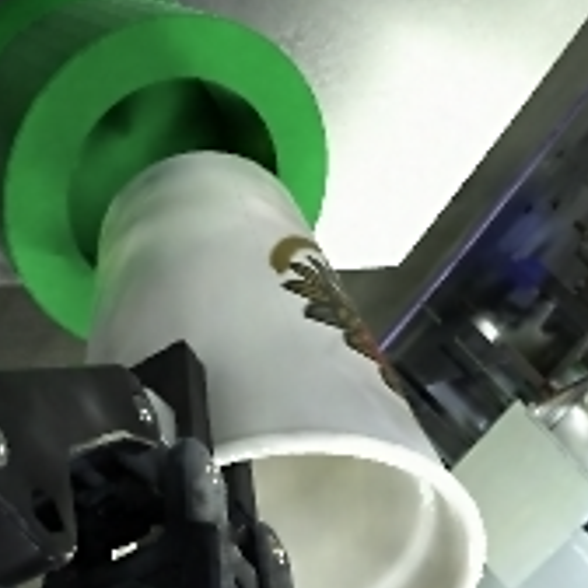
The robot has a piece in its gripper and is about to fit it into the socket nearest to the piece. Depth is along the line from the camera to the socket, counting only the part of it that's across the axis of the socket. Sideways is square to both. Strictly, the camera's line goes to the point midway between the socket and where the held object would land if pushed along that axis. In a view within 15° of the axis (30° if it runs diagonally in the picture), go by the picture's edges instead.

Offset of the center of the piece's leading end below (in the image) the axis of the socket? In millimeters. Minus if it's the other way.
8
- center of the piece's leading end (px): (200, 240)
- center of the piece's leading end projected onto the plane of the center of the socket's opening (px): (185, 228)
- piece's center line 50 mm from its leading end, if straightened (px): (275, 297)
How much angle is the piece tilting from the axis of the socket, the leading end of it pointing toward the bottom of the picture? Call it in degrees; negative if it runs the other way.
-19.5
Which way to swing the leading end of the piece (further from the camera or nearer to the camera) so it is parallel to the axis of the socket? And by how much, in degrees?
nearer, 8.1 deg
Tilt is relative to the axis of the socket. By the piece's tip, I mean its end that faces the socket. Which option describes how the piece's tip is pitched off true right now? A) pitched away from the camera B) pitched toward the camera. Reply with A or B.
A
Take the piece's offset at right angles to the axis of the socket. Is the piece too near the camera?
No
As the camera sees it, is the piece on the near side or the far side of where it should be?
the far side
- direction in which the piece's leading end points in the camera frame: [-0.08, -0.50, 0.86]
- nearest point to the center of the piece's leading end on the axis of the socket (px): (192, 201)
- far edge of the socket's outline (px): (253, 247)
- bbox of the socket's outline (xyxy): [67, 77, 277, 297]
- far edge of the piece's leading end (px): (268, 294)
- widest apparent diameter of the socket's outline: 229 px
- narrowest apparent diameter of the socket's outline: 199 px
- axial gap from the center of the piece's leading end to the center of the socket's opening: 12 mm
